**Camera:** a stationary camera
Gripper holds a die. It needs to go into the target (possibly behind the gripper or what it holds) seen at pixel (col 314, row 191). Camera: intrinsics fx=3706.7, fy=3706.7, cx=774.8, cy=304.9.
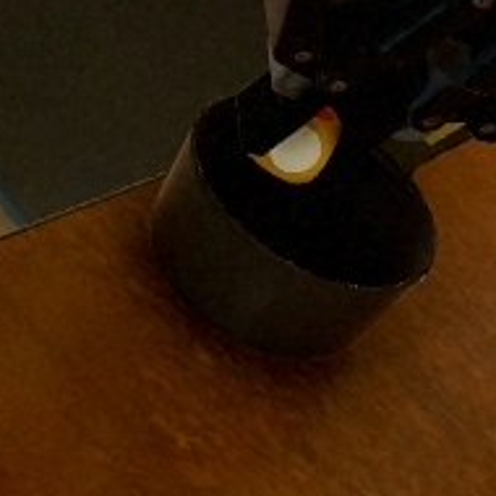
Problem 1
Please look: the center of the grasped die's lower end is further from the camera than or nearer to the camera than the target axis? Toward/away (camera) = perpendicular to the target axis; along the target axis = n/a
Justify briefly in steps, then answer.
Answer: Leading end at (274, 163), target at (314, 191)
Gap along the axis ≈ 2.4 mm
Pushed straight in, it lands at (270, 169)
Its miss has a component of 7.8 px nearer to the camera
Scale that way ≈ 1.8 px/mm
Offset = 7.8 / 1.8 = 4.3 mm
So: Nearer
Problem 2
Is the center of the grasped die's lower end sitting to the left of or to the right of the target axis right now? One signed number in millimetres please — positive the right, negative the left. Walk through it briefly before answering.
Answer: Leading end at (274, 163), target at (314, 191)
Gap along the axis ≈ 2.4 mm
Pushed straight in, it lands at (270, 169)
Its miss has a component of 49.0 px to the left
Scale that way ≈ 3.41 px/mm
Offset = 49.0 / 3.41 = 14.4 mm
So: -14.4
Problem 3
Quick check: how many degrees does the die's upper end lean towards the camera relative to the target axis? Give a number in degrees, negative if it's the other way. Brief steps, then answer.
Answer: Leading end at (274, 163)
10 mm back along its center line: (291, 136)
If it were straight, that would be at (291, 140)
The difference has a component of 4.3 px further from the camera
At about 1.78 px/mm, that's 4.3 / 1.78 = 2.4 mm
Its upper end leans asin(2.4 / 10) = 14° that way, so its leading end points nearer to the camera
So: -14
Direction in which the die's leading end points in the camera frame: [-0.56, 0.78, 0.27]
